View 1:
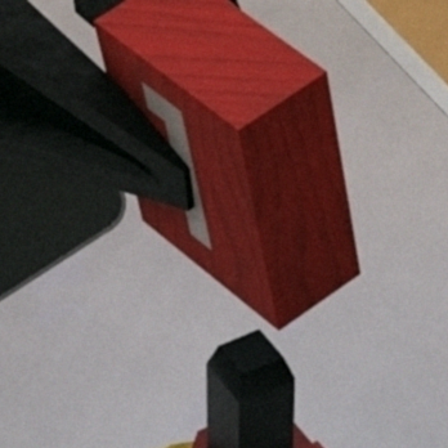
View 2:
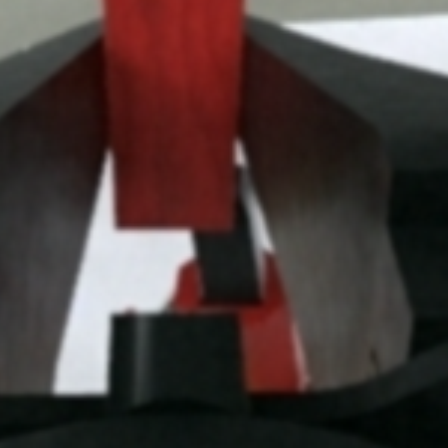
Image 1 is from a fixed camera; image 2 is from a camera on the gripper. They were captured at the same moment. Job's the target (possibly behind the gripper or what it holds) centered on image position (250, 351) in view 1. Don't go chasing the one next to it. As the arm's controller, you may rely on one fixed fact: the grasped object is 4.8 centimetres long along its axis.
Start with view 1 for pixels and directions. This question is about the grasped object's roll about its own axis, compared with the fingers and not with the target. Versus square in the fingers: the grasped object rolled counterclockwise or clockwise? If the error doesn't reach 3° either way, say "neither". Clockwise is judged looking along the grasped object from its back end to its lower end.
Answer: neither

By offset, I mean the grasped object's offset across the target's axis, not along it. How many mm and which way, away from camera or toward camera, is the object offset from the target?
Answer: 11 mm away from the camera.

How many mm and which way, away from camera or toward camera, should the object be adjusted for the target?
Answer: 11 mm toward the camera.

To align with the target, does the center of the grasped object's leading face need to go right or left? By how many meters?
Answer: 0.000 m

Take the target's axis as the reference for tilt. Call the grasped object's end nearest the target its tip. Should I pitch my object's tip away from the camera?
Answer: No.

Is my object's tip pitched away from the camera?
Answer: Yes.

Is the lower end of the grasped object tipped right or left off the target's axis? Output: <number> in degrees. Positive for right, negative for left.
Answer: 9

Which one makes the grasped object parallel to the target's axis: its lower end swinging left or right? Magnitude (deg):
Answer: Left, 9°

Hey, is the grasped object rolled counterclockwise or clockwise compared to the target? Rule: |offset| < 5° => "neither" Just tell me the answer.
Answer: Counterclockwise
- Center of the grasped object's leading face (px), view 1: (249, 247)
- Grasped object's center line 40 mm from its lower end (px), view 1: (215, 81)
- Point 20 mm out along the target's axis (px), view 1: (251, 270)
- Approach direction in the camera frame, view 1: [0.01, 0.67, 0.74]
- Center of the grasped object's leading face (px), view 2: (171, 149)
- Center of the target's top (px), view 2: (218, 177)
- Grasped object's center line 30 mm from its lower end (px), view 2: (171, 7)
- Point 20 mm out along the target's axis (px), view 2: (205, 92)
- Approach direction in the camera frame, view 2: [0.18, 0.81, 0.55]
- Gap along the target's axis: 0.015 m
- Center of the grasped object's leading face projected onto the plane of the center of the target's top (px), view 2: (183, 212)
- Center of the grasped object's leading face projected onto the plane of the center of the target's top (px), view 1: (249, 307)
